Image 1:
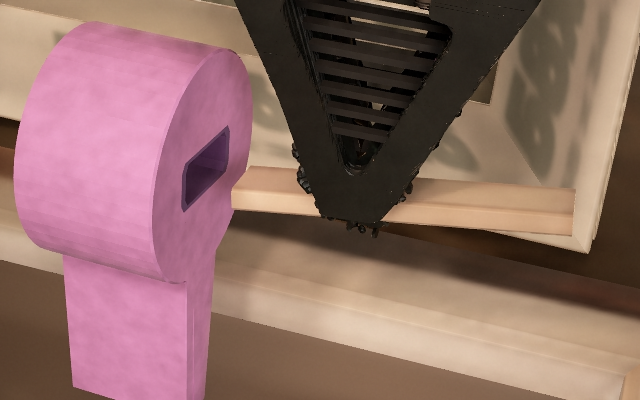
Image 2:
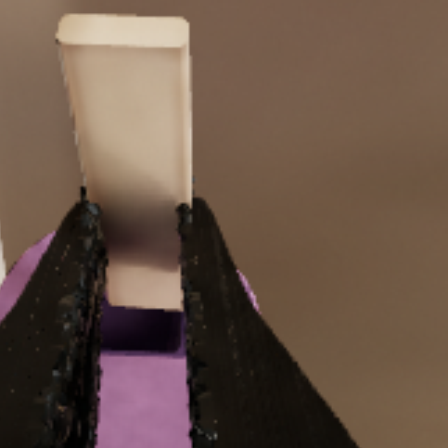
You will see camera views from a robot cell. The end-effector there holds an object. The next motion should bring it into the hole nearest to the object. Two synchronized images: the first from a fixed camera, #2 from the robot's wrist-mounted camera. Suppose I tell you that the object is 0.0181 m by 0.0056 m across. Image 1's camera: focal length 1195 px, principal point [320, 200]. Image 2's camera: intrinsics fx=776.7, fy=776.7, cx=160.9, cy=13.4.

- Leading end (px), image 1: [242, 186]
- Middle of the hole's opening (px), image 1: [206, 167]
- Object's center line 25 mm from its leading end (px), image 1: [340, 194]
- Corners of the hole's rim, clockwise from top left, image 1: [186, 166], [226, 129], [224, 169], [185, 208]
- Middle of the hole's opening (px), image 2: [127, 325]
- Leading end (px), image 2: [150, 295]
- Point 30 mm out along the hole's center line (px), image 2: [136, 244]
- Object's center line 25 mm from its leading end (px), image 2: [144, 235]
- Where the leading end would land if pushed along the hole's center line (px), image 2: [146, 324]
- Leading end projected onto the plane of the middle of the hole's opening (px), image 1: [199, 176]
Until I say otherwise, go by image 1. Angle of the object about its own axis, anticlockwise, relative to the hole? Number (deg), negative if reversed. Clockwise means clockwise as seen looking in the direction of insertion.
-4.9
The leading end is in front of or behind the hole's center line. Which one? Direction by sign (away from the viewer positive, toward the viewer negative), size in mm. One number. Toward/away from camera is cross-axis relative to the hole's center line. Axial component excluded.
-3.5
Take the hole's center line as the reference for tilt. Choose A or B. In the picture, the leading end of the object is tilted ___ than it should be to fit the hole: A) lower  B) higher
A
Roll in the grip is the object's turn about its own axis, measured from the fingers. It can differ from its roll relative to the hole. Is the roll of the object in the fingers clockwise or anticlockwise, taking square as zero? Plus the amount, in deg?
Clockwise, 5.6°
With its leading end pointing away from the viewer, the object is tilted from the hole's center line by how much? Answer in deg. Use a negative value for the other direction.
-3.1
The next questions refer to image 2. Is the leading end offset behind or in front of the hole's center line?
Behind
